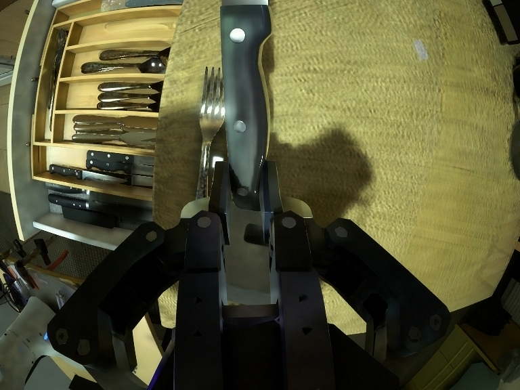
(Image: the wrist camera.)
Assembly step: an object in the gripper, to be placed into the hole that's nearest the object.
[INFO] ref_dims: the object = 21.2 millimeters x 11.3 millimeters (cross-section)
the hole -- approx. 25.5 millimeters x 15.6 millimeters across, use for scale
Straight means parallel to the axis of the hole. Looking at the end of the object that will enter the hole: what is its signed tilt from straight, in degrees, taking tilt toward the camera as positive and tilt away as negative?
4°

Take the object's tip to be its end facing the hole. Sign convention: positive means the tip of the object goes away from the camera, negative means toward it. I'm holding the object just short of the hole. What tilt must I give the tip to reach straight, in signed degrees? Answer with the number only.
4

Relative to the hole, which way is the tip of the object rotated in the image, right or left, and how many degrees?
Right, 8 degrees

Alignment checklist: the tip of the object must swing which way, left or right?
left

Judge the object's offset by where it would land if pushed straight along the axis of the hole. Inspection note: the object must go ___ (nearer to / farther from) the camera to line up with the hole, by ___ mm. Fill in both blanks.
Nearer to, 4.1 mm

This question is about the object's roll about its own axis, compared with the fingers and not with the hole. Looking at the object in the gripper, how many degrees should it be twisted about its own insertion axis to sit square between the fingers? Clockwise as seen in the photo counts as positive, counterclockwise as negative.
-14°

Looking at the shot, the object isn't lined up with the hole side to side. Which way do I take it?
Right

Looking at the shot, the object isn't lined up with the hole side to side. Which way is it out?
Left

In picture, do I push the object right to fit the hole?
Yes
